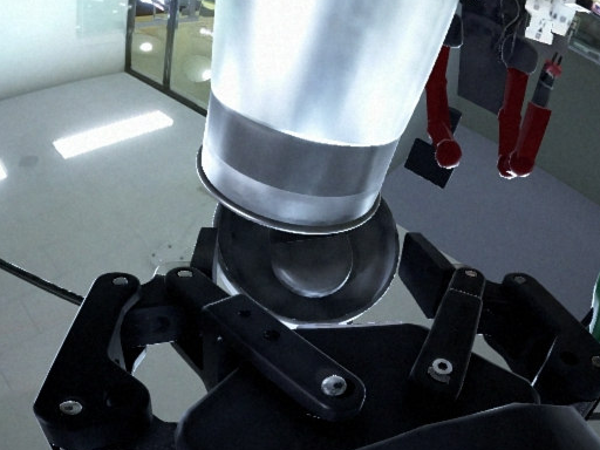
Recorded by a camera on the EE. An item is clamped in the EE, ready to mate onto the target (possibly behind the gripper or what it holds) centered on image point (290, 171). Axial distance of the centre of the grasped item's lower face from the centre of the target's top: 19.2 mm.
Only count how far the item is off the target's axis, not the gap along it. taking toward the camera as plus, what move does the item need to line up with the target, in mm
-11.4 mm

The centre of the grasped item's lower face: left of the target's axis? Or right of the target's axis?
right

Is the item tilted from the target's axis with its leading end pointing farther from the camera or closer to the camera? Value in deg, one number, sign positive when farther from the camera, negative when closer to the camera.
-21.8
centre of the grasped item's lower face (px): [310, 229]
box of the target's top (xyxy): [196, 126, 379, 235]
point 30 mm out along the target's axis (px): [276, 222]
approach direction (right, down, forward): [0.17, -0.82, -0.54]
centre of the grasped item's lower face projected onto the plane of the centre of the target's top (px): [322, 195]
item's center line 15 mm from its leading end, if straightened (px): [302, 253]
